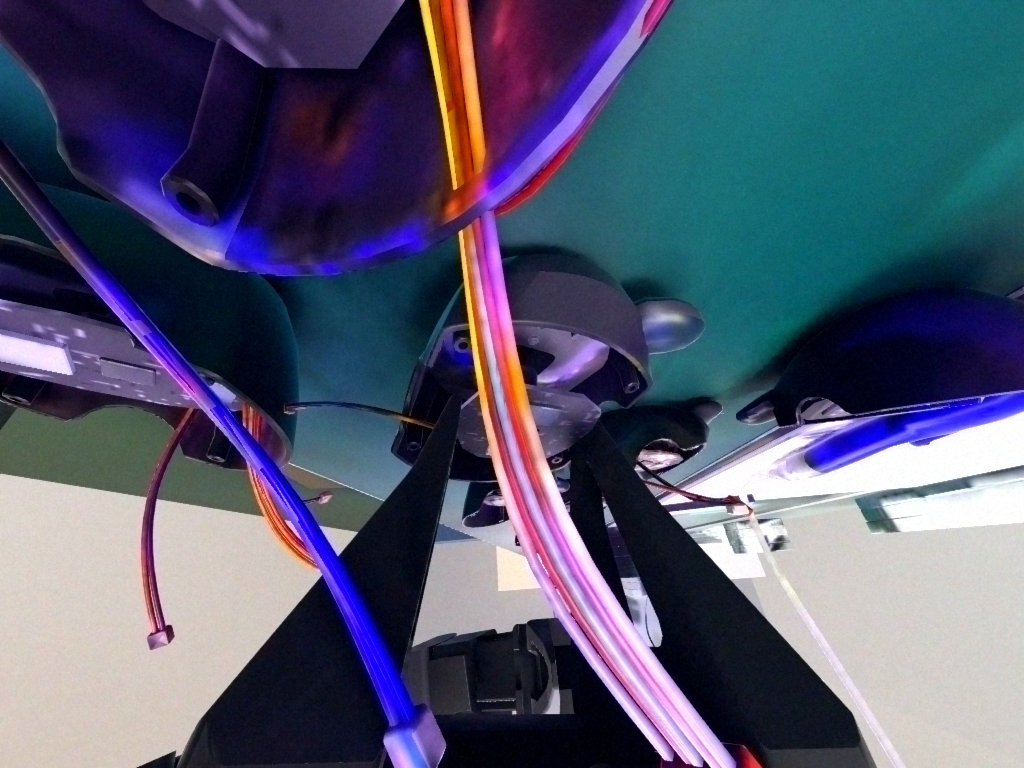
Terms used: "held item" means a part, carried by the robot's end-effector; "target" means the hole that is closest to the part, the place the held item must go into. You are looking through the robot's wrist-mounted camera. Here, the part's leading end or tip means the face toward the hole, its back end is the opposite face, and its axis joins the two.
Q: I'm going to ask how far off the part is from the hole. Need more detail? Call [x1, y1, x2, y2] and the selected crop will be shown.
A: [490, 290, 620, 420]
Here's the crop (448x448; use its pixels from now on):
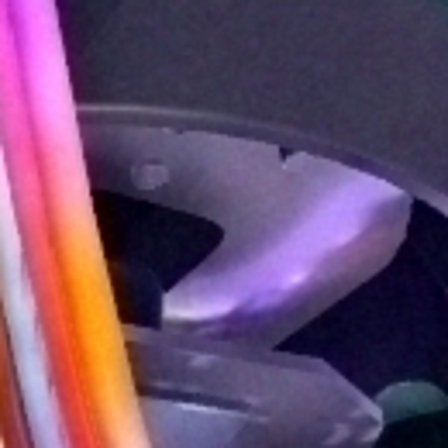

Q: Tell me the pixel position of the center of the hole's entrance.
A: [107, 255]

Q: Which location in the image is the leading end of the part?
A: [108, 280]

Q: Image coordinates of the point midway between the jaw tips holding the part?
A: [109, 432]

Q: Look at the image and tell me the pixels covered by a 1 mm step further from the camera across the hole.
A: 4.9

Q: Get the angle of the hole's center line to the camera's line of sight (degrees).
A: 57

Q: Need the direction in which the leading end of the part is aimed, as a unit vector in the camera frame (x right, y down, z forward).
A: [0.06, -0.87, 0.49]

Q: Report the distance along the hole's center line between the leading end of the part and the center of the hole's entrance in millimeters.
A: 3.2 mm

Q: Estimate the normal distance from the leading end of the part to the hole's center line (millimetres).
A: 0.2
